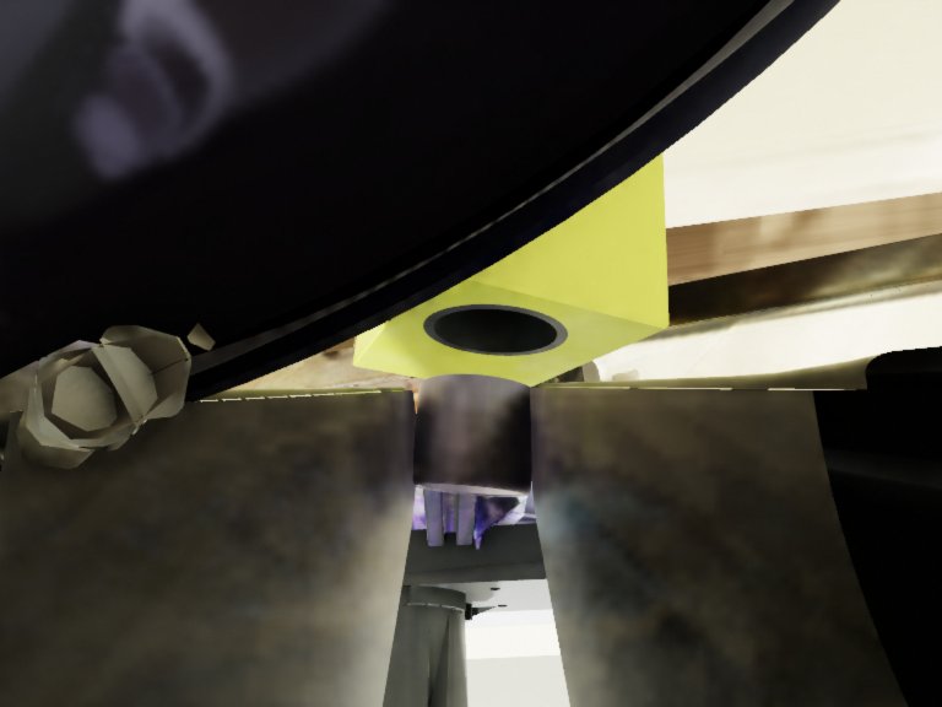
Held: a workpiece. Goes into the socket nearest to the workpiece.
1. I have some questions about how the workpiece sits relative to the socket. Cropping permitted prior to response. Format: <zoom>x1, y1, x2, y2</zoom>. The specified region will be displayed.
<zoom>350, 200, 680, 530</zoom>
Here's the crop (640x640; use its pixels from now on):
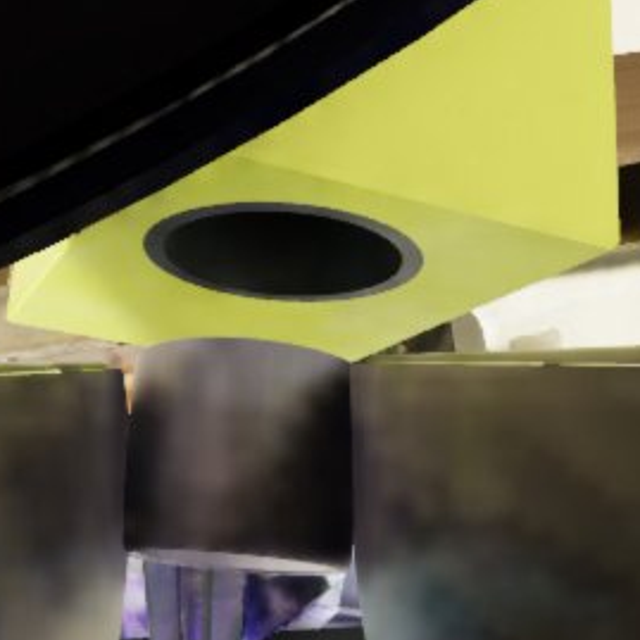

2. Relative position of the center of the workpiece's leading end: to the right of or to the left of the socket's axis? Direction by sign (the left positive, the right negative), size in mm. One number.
+1.9

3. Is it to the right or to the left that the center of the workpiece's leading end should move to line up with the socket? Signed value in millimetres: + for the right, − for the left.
+1.9
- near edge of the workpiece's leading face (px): [250, 337]
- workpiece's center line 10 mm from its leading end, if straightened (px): [239, 496]
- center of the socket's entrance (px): [282, 257]
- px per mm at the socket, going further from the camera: 4.4
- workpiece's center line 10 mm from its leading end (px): [238, 496]
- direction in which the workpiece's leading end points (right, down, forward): [0.09, -0.94, 0.32]

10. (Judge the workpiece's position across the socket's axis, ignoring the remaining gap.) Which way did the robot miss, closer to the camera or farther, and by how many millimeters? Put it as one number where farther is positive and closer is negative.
+3.4 mm
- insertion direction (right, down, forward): [0.08, -0.95, 0.31]
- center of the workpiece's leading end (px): [249, 369]
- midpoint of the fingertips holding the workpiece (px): [226, 413]
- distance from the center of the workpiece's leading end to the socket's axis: 3.9 mm
